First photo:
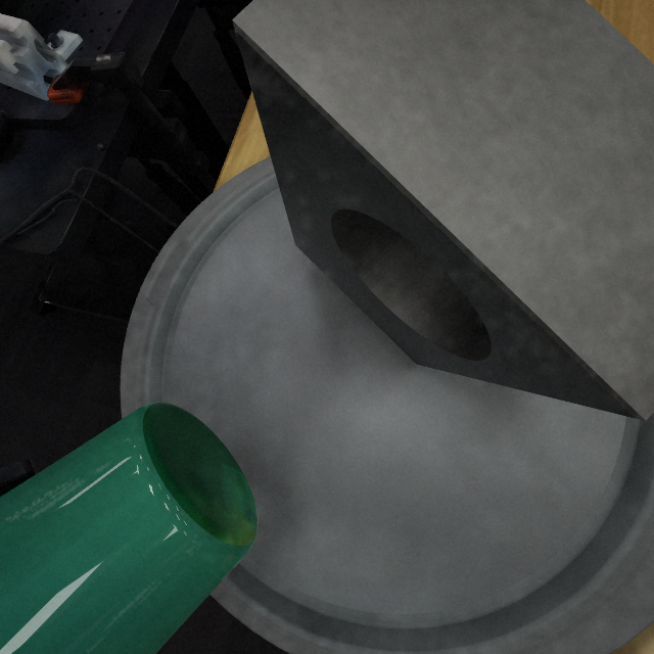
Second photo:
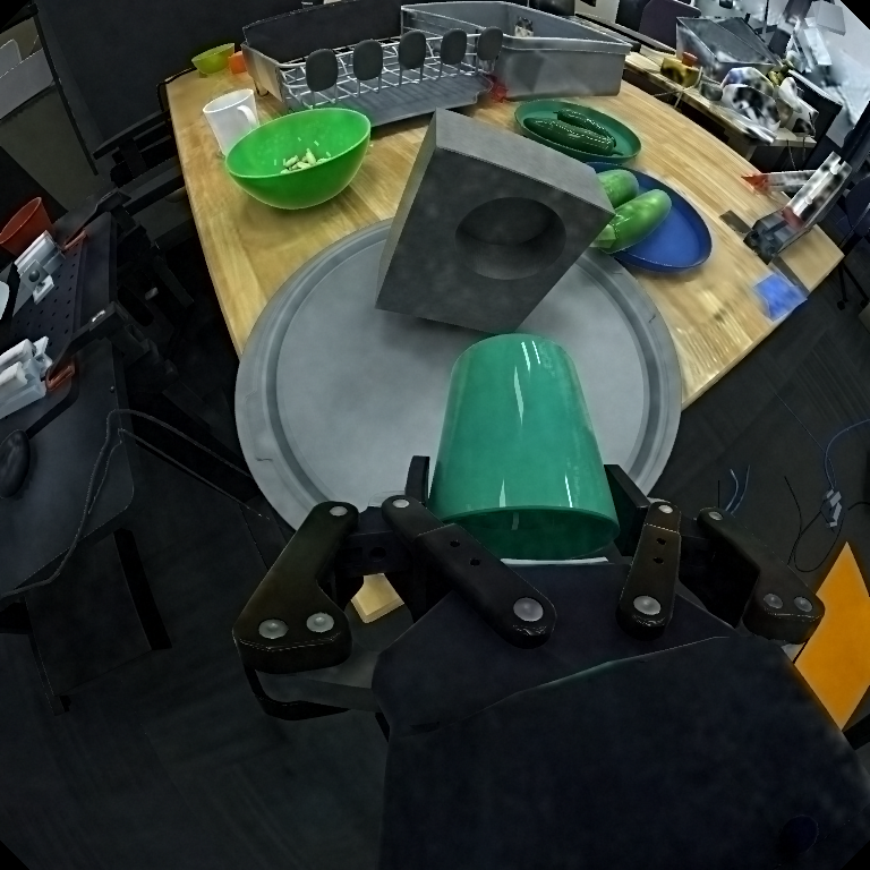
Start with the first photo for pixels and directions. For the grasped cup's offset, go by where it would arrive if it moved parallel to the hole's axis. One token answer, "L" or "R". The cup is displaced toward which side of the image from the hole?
L
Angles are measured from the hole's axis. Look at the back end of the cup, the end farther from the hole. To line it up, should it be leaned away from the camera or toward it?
Away
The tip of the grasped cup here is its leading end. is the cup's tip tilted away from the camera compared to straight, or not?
yes
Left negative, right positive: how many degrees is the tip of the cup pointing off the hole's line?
6°
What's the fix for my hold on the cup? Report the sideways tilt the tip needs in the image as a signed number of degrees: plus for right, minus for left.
-6°
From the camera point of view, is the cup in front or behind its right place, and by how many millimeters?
Behind, 6.1 mm
